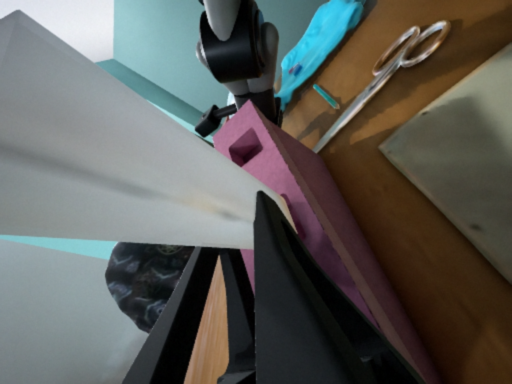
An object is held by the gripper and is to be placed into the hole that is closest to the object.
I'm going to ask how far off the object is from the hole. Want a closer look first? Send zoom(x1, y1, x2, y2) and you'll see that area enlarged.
zoom(50, 80, 330, 360)
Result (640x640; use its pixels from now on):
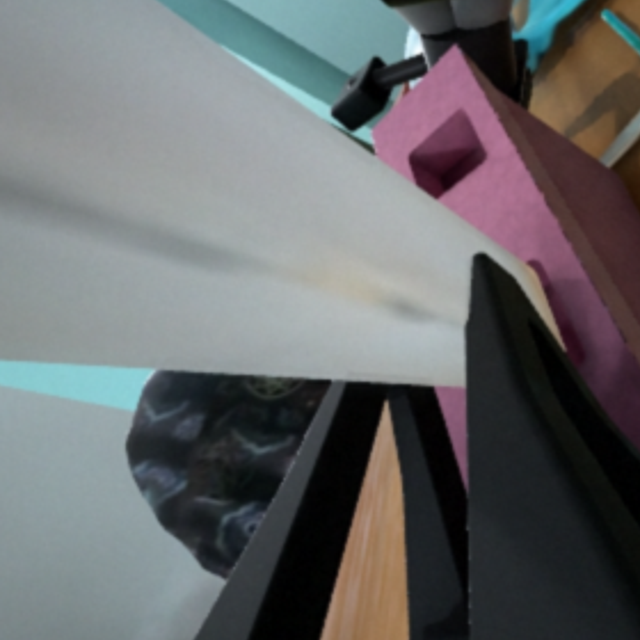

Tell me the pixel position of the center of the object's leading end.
[507, 327]

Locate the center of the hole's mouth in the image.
[512, 330]

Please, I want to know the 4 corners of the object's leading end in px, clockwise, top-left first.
[457, 302], [533, 263], [569, 359], [479, 393]

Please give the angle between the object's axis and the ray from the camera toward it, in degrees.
28 degrees

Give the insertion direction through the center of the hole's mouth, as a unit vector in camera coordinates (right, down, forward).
[0.59, 0.30, 0.75]

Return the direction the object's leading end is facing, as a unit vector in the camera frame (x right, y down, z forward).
[0.53, 0.32, 0.79]

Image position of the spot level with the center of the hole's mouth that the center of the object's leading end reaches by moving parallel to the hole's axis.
[513, 329]

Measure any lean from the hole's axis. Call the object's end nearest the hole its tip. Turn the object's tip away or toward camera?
toward

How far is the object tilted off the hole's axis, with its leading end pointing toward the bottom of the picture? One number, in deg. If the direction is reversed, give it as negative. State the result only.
2

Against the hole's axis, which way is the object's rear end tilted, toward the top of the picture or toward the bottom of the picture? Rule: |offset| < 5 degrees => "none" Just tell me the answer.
none

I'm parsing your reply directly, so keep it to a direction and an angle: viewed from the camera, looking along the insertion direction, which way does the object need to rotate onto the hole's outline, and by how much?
counterclockwise 5°

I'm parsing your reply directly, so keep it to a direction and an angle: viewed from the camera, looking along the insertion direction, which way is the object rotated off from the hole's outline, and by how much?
clockwise 5°

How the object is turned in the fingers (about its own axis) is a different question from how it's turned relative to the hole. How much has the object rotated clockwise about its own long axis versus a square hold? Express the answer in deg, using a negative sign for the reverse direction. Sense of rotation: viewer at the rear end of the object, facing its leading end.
1
